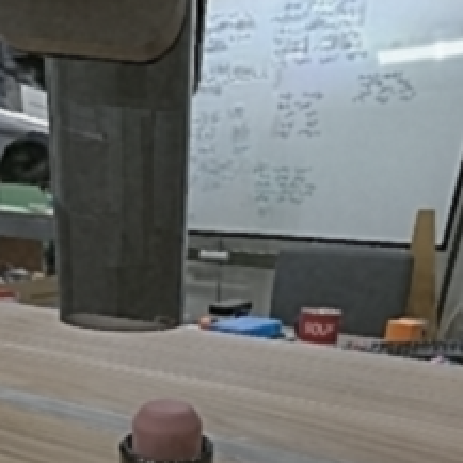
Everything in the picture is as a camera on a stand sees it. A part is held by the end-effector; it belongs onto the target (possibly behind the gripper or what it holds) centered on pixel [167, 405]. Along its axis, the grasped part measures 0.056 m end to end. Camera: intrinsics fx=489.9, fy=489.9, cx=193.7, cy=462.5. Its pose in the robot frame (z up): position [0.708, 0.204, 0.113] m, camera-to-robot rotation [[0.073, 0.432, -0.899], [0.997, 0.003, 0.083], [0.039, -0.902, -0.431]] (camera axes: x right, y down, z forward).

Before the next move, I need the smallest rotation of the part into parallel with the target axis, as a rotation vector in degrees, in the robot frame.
[1, 0, 0]
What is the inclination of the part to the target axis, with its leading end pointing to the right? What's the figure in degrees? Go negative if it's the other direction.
-1
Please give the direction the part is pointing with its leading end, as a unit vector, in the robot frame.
[0.01, -0.01, -1.00]
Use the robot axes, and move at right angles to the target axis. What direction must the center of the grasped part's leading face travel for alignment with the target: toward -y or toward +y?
+y
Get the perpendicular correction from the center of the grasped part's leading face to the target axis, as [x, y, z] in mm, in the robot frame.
[1.1, 7.0, 0.0]
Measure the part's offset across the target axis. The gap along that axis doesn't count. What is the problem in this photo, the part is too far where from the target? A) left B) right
A
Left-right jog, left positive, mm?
-7.0 mm
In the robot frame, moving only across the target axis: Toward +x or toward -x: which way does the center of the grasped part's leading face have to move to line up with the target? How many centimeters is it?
+x, 0.11 cm
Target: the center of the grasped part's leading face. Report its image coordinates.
(122, 320)
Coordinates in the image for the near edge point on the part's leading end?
(119, 332)
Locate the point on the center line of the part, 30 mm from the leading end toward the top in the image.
(120, 76)
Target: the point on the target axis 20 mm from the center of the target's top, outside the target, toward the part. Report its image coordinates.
(169, 273)
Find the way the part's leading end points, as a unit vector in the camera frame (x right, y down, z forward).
[-0.05, 0.91, 0.42]
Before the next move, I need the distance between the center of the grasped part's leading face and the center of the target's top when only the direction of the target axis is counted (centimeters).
1.30 cm
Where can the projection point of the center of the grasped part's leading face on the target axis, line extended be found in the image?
(168, 323)
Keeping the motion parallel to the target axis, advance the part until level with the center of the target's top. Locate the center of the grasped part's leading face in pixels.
(124, 402)
